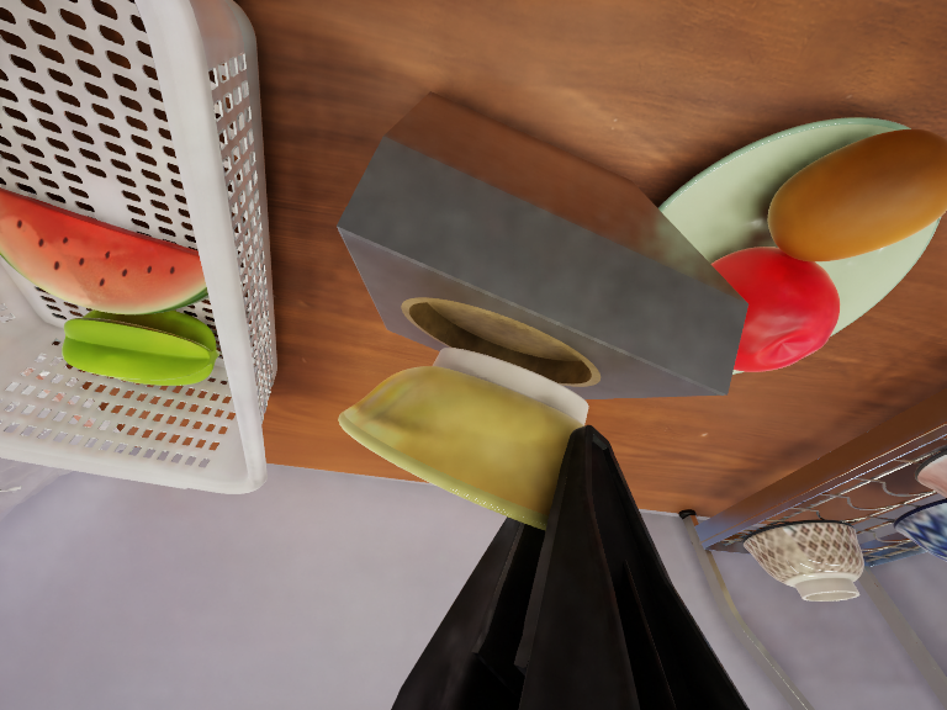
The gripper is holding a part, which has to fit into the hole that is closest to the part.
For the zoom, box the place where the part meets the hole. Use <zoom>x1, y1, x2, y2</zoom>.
<zoom>370, 220, 780, 630</zoom>
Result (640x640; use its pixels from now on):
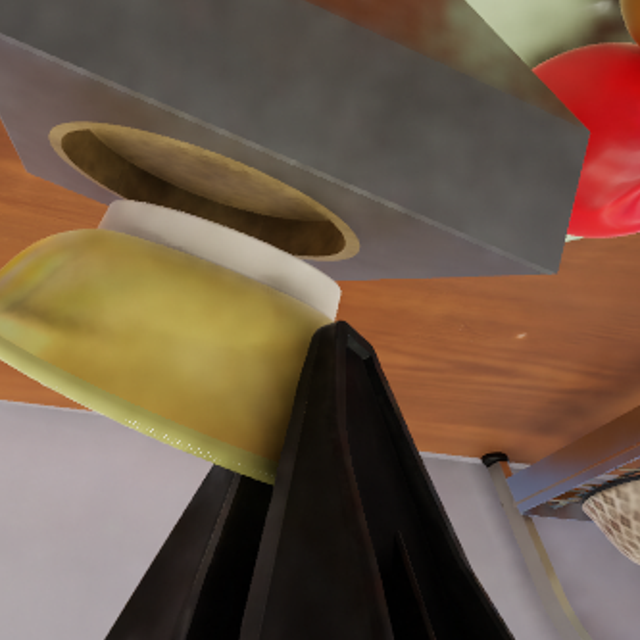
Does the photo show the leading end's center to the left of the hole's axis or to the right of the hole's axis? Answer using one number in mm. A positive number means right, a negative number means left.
11.5
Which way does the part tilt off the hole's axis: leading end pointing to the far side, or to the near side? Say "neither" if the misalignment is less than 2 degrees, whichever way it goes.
neither
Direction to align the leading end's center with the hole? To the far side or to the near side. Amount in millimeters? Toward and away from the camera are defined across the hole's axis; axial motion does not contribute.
Hard to tell from this view: somewhere between 3.0 mm to the far side and 14.0 mm to the far side. I'd look again from closer, or from another side.
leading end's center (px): (221, 249)
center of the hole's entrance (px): (197, 201)
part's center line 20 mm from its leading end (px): (196, 315)
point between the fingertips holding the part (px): (350, 374)
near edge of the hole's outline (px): (206, 155)
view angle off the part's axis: 81 degrees
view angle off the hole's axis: 77 degrees
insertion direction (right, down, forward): [0.36, -0.91, 0.19]
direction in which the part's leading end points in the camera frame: [0.37, -0.91, 0.18]
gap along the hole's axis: 12.2 mm
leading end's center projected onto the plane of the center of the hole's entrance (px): (235, 210)
